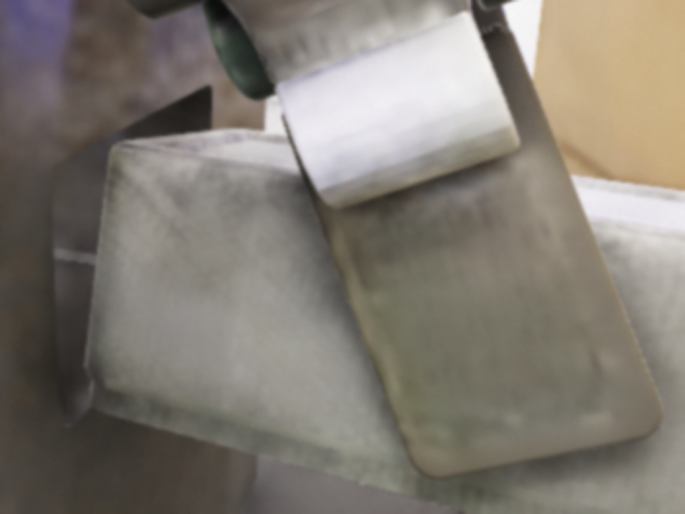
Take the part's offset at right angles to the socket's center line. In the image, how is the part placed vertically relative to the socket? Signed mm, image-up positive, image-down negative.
-1.0 mm
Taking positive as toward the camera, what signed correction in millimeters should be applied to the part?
+2.7 mm
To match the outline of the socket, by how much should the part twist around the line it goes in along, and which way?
Anticlockwise, 11°.
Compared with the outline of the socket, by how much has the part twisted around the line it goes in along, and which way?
Clockwise, 11°.
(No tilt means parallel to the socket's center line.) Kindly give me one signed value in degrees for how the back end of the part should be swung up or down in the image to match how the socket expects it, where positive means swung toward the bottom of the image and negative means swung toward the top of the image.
-3°
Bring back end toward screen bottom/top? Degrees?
Toward screen top, 3°
